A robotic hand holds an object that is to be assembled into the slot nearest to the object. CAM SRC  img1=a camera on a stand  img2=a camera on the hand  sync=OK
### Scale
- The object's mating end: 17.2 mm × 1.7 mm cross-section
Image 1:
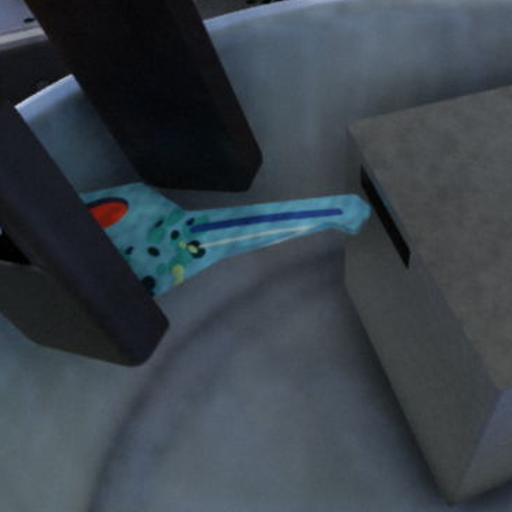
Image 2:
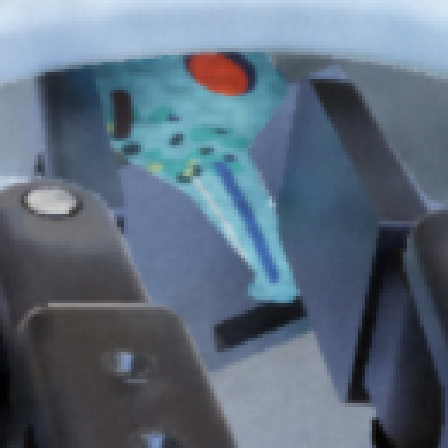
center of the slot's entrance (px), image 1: (383, 214)
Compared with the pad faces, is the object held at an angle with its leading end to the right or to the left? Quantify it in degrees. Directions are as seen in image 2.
right, 32°
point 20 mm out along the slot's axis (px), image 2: (209, 223)
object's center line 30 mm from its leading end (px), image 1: (183, 238)
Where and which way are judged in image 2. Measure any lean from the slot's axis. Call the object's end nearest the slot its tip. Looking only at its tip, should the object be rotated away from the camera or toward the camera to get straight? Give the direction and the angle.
Toward the camera, 4°
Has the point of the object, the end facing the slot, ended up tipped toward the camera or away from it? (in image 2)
Away from it
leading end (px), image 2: (290, 298)
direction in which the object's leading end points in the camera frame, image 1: [0.95, -0.17, 0.25]
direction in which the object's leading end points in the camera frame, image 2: [0.46, 0.71, 0.53]
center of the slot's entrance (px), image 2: (280, 312)
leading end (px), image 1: (370, 208)
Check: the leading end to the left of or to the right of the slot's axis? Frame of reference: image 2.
right
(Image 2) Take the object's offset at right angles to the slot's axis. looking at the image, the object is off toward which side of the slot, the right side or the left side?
the right side
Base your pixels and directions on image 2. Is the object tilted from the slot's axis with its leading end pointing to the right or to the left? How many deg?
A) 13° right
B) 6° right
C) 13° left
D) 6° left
D
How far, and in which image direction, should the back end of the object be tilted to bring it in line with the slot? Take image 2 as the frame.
6° to the left
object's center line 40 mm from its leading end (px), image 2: (175, 98)
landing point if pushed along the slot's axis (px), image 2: (295, 304)
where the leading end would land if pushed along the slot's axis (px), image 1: (377, 205)
